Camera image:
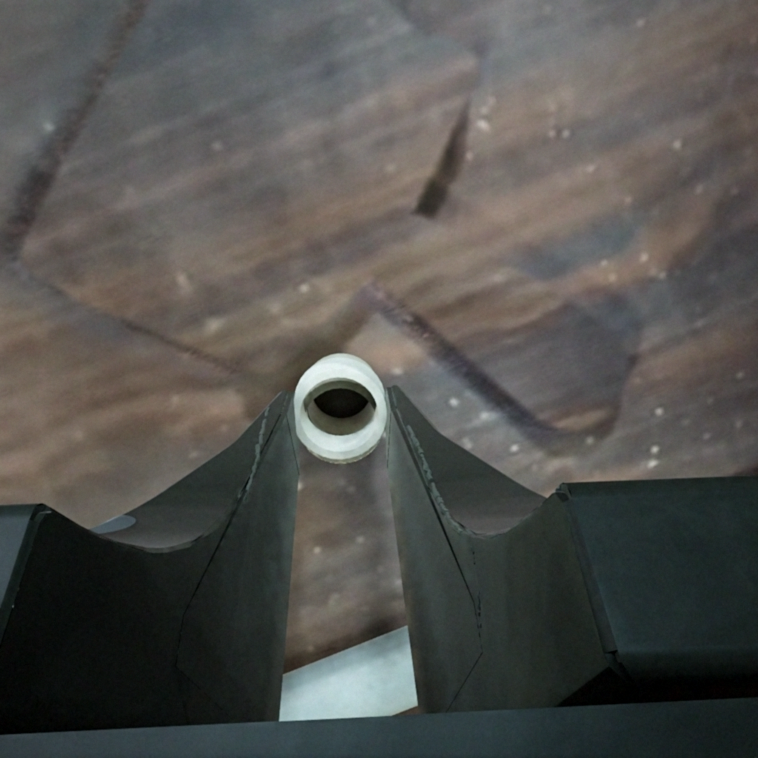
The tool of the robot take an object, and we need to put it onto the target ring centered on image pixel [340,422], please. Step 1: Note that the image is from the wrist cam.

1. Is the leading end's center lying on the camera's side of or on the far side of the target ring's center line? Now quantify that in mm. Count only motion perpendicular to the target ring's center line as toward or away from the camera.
Camera's side, 6.0 mm
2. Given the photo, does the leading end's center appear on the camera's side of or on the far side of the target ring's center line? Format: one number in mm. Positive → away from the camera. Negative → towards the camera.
-6.0
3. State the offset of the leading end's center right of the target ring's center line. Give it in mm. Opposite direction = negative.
-0.3
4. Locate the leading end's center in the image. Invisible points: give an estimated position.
x=340, y=401
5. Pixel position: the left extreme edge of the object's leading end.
x=294, y=399
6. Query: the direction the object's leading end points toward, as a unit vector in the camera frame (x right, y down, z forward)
[-0.04, -0.26, 0.96]
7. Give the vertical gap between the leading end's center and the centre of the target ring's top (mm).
2.3 mm
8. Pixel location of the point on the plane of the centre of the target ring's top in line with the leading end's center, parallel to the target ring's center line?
x=340, y=398
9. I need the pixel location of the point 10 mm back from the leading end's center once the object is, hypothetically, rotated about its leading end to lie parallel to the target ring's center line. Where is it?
x=339, y=414
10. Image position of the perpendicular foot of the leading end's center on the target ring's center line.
x=340, y=425
